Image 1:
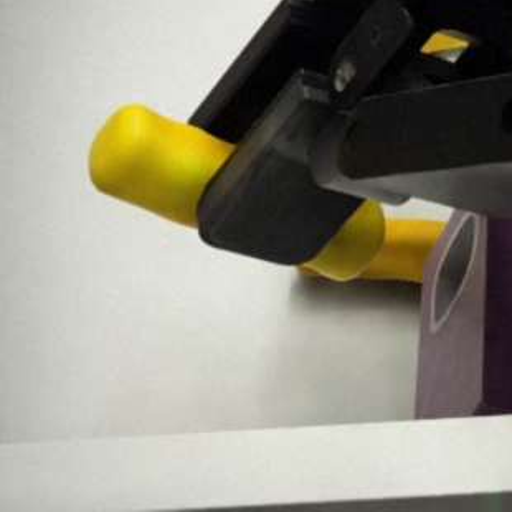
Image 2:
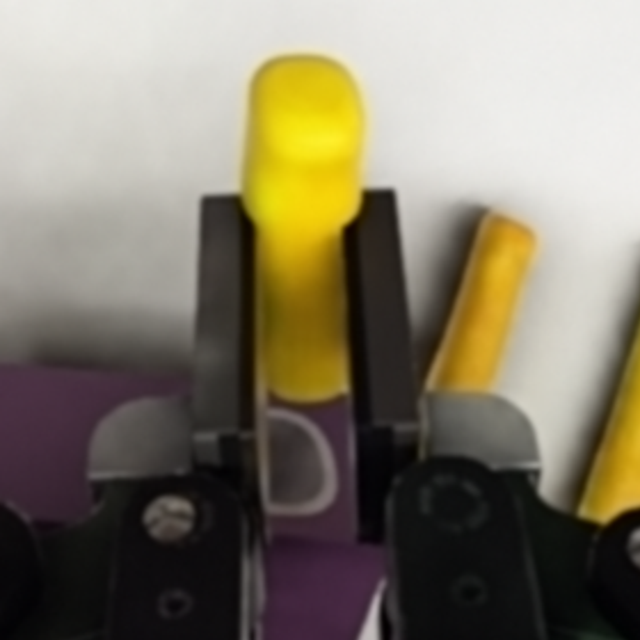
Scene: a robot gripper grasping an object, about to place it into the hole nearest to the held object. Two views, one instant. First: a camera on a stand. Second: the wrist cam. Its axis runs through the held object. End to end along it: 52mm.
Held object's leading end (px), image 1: (368, 243)
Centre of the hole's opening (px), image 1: (453, 268)
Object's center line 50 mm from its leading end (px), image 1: (116, 147)
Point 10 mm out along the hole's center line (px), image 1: (399, 250)
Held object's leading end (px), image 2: (303, 366)
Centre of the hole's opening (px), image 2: (266, 456)
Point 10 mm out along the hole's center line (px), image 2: (280, 404)
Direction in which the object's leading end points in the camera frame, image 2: [0.01, 0.62, 0.79]
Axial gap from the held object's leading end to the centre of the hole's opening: 14.7 mm
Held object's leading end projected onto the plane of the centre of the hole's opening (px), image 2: (281, 443)
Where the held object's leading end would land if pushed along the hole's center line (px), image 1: (447, 270)

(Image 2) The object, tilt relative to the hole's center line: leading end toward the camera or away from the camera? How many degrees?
Away, 18 degrees

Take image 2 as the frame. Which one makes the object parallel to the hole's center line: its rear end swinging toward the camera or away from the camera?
Away

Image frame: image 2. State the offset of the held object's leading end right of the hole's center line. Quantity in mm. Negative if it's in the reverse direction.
1.6

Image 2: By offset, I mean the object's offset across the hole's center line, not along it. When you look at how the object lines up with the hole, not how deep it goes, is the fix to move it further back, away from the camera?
No

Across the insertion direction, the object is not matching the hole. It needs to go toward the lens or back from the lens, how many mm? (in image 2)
Toward the lens, 3.6 mm.

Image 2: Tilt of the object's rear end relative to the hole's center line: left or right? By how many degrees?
Left, 9 degrees

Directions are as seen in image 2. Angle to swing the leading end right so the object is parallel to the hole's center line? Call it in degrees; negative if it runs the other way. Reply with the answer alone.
-9

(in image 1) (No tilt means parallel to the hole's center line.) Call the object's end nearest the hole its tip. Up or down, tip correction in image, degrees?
Up 2°

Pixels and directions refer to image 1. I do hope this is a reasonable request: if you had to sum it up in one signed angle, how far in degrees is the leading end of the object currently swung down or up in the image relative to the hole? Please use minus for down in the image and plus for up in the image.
-2°

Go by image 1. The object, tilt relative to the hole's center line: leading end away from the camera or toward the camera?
Away

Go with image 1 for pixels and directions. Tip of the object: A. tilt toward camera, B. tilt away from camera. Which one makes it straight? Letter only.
A
